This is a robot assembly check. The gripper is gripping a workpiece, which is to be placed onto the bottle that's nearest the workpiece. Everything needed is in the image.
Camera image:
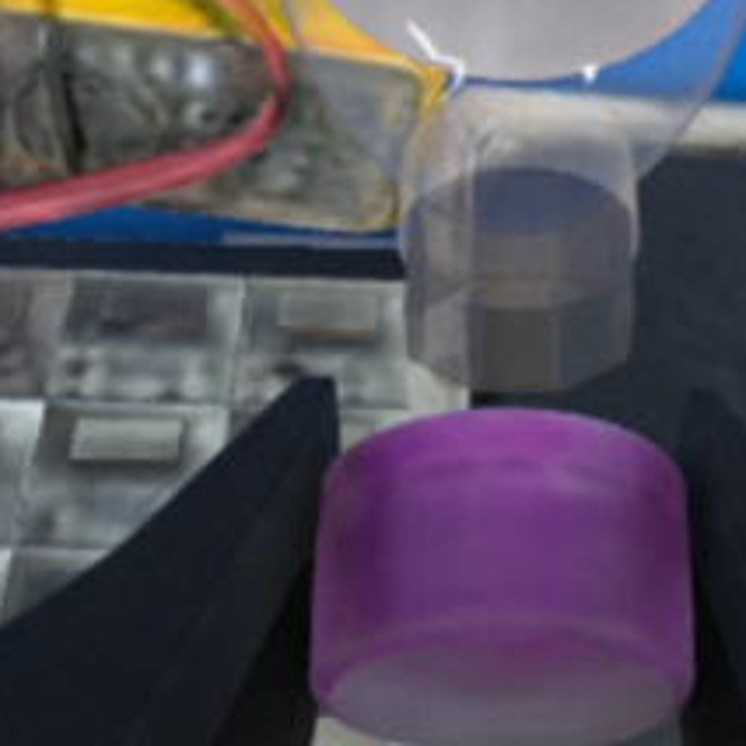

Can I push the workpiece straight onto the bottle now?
Not yet. Move the workpiece 1.5 mm right and 14.4 mm farther from the camera. Then push it straight on.
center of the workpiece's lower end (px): (503, 496)
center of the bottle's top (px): (519, 336)
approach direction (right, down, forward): [-0.02, -0.80, 0.60]
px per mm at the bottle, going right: 9.8
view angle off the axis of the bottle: 58°
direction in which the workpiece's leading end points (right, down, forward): [-0.01, -0.79, 0.61]
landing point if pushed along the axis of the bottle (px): (503, 255)
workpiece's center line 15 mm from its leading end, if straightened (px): (503, 677)
